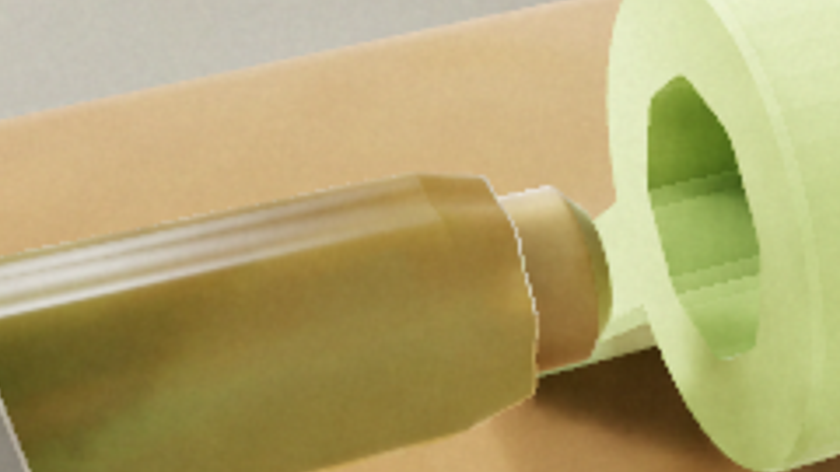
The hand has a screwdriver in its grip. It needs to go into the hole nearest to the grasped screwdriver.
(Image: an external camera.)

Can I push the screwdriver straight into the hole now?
Not yet. Move the screwdriver 1.2 mm toward the top of the picture and 1.1 mm nearer to the camera. Then slide it straight in.
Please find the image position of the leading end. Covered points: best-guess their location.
x=589, y=267
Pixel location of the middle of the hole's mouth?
x=700, y=218
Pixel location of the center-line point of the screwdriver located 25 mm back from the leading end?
x=144, y=373
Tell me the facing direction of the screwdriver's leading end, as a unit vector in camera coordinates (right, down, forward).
[0.89, -0.14, 0.43]
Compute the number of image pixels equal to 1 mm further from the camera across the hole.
5.9
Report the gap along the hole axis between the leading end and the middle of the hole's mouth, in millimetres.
6.8 mm
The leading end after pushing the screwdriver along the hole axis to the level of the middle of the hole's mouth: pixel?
x=699, y=240
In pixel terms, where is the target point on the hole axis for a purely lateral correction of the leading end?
x=590, y=245
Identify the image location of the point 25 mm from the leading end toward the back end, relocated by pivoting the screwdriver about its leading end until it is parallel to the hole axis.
x=143, y=378
